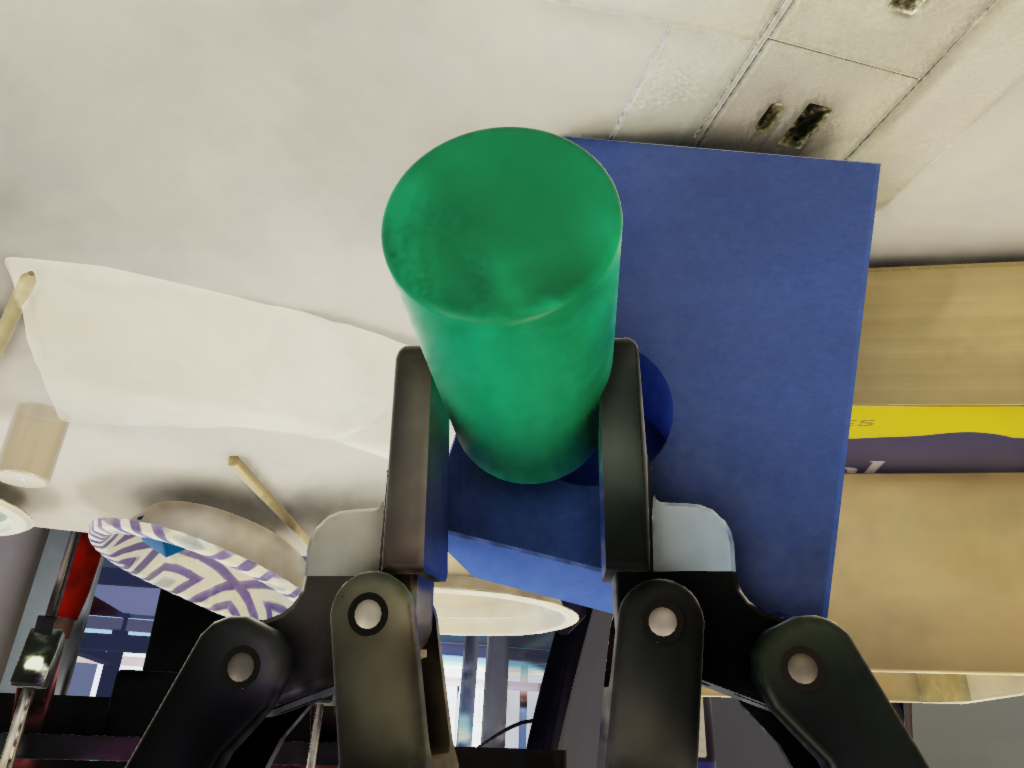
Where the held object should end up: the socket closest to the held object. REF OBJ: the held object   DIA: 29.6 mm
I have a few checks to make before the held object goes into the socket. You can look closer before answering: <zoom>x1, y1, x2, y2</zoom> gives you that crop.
<zoom>280, 110, 800, 630</zoom>
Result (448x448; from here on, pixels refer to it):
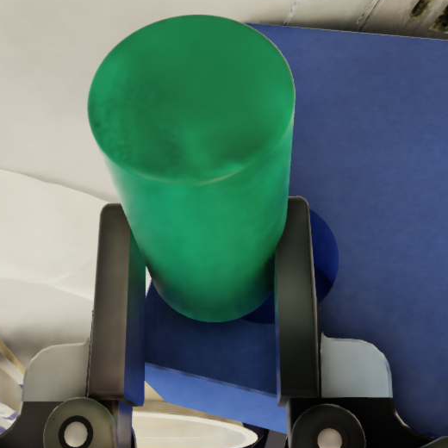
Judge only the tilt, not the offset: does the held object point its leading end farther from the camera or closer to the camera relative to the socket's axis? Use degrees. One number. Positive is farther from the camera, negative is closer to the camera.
2
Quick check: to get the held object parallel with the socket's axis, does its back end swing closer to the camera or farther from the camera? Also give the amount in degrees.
2° farther
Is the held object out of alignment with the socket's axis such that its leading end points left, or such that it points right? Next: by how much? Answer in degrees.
5° left
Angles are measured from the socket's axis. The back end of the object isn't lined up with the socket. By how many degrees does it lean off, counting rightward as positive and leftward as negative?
+5°
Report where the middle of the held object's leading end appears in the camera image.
[216, 259]
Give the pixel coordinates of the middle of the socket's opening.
[268, 258]
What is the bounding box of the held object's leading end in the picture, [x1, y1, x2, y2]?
[150, 201, 282, 323]
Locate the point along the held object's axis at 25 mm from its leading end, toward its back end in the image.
[207, 206]
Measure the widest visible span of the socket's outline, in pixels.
138
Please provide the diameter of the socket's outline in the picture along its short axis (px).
124
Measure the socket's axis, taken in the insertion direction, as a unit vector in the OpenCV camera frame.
[0.18, 0.44, 0.88]
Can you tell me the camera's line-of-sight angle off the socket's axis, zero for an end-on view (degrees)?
25
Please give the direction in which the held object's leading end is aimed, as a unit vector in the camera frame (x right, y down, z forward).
[0.09, 0.43, 0.90]
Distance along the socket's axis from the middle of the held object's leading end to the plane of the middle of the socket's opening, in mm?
6.0 mm
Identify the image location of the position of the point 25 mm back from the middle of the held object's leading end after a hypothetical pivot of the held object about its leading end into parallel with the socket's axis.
[195, 205]
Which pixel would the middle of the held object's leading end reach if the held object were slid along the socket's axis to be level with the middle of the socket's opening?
[220, 270]
